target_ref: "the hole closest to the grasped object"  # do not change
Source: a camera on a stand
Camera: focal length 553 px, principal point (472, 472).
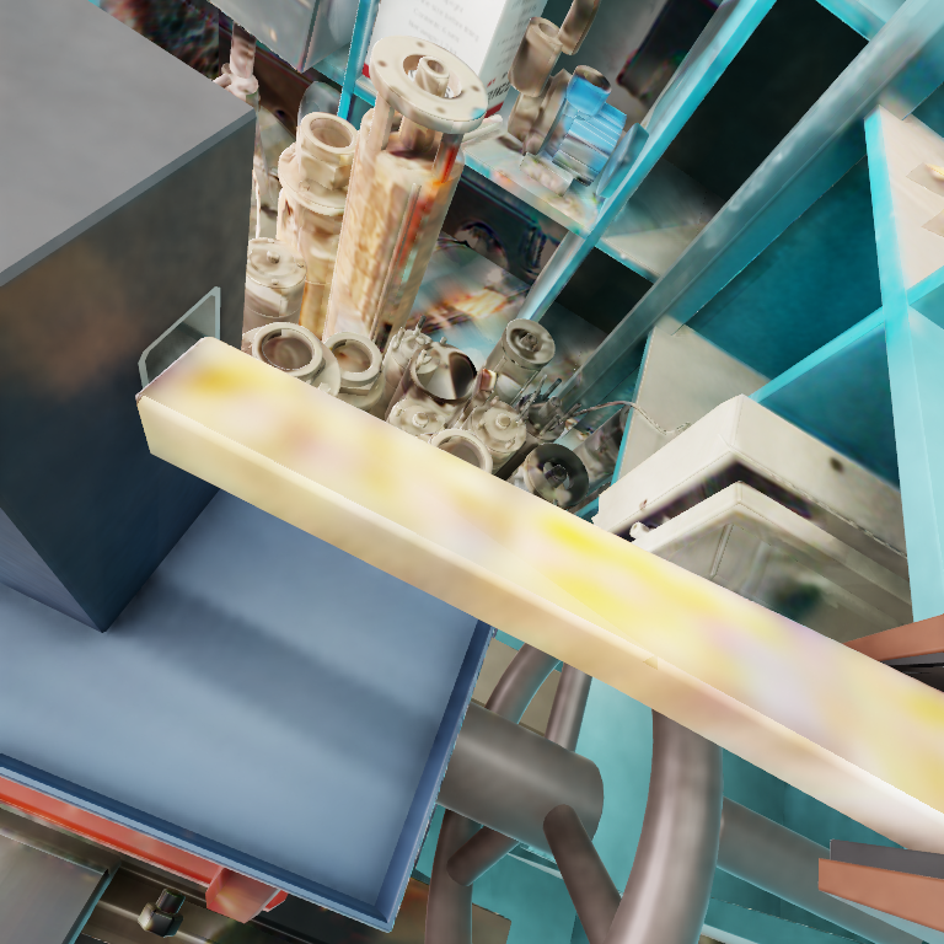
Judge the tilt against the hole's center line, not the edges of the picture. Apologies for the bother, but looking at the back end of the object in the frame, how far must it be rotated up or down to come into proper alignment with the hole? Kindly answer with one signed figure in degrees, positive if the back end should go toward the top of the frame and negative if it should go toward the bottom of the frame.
-3°
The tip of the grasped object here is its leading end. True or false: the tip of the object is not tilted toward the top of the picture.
True
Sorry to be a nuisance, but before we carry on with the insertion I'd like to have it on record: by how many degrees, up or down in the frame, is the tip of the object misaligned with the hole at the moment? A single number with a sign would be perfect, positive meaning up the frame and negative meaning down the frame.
-3°
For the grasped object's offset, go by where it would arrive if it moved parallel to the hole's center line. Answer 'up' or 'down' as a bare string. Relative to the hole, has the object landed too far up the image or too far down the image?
down
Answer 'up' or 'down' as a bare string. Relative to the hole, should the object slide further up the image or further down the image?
up
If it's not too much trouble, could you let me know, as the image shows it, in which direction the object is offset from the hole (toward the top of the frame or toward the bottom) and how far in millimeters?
Toward the bottom of the frame, 6.2 mm
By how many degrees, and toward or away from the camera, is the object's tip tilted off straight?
6 degrees, away from the camera.
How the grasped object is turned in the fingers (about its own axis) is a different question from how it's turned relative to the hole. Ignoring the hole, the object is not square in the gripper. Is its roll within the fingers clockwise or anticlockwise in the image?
Clockwise
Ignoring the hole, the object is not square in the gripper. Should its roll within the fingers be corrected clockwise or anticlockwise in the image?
Anticlockwise
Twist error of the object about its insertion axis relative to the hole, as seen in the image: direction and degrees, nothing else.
clockwise 3°
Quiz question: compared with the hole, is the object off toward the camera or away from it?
Toward it
